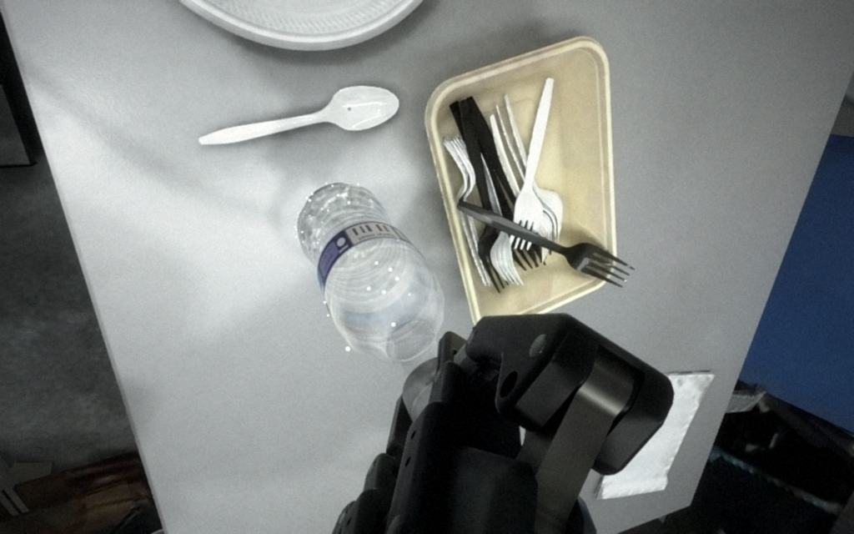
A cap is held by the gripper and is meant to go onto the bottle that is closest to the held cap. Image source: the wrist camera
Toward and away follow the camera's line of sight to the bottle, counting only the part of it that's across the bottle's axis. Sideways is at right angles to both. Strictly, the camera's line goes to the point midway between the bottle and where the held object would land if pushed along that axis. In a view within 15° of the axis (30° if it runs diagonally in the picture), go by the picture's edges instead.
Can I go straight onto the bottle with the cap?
No. Swing the cap's tail end 2° to the right and 3° toward the viewer, pivoting on its leading end. Then guide it straight on.

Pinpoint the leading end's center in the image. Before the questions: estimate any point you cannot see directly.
[436, 383]

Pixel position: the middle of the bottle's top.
[417, 353]

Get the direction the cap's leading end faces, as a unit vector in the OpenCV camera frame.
[-0.33, -0.46, 0.82]

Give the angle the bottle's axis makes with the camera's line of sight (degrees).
40°

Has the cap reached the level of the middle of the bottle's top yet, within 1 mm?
No

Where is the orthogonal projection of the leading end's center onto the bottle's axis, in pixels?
[435, 384]

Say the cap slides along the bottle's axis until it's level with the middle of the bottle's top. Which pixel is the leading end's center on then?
[418, 353]
